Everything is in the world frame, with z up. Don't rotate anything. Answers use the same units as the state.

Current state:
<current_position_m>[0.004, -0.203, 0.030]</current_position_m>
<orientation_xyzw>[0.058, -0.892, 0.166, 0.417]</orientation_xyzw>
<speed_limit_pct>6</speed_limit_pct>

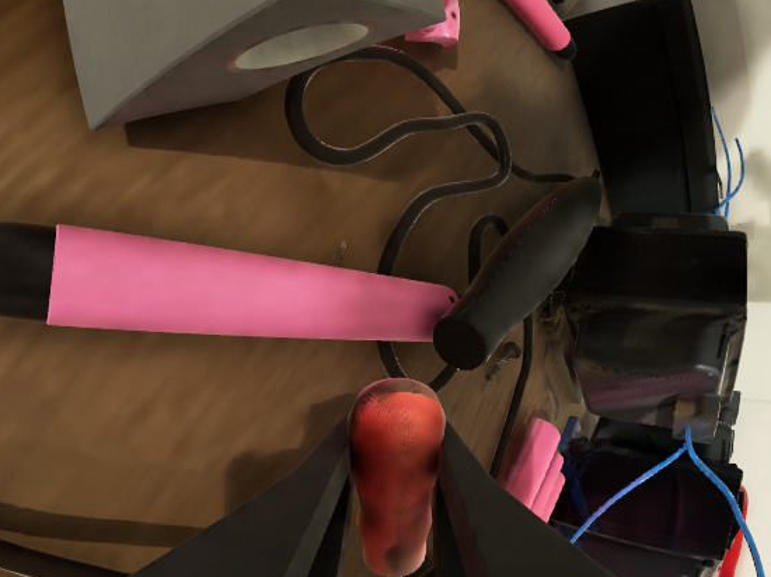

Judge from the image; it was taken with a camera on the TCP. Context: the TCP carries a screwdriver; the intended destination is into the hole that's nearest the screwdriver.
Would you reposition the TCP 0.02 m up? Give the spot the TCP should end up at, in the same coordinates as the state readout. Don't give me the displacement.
[0.004, -0.203, 0.050]
